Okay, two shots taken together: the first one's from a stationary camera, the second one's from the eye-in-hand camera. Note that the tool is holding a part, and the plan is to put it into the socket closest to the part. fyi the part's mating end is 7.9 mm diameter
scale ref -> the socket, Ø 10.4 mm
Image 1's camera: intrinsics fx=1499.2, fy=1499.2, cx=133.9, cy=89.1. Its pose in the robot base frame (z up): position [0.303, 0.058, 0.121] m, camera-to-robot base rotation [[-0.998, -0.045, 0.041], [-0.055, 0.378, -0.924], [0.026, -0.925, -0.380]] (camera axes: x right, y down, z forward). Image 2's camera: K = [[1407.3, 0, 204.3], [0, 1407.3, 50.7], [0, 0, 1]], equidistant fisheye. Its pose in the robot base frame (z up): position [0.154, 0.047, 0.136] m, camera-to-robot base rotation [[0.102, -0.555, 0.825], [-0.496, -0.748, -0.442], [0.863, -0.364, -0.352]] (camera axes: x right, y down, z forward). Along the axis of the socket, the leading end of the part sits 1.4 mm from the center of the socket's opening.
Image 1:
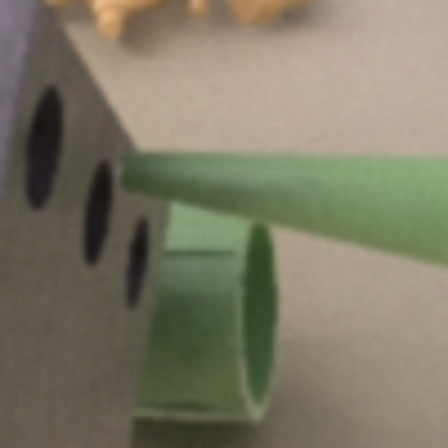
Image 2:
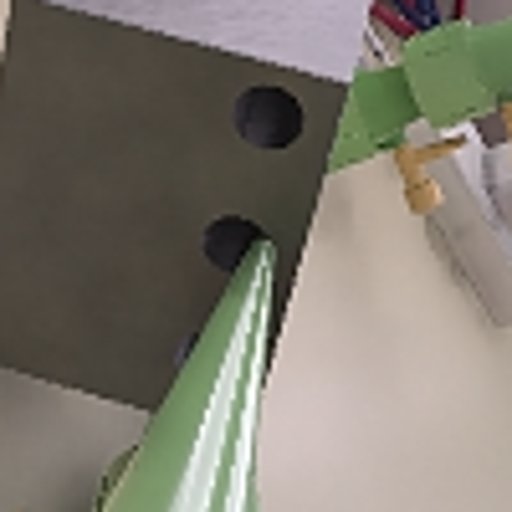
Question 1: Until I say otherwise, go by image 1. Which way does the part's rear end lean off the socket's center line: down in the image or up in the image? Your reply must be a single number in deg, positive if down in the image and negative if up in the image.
0
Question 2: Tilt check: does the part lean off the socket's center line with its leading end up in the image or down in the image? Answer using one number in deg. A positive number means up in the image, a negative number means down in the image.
0
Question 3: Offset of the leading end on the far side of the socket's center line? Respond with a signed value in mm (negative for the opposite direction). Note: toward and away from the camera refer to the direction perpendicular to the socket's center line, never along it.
-1.2
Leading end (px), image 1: [116, 168]
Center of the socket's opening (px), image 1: [98, 213]
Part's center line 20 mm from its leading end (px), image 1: [324, 196]
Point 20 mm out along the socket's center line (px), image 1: [304, 241]
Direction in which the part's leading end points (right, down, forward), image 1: [-0.97, -0.12, 0.22]
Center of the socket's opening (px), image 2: [235, 245]
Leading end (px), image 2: [263, 246]
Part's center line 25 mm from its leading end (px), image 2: [233, 343]
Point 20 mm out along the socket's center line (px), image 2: [210, 320]
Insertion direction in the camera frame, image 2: [0.20, -0.40, 0.89]
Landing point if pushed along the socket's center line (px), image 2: [264, 241]
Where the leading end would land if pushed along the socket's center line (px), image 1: [101, 166]
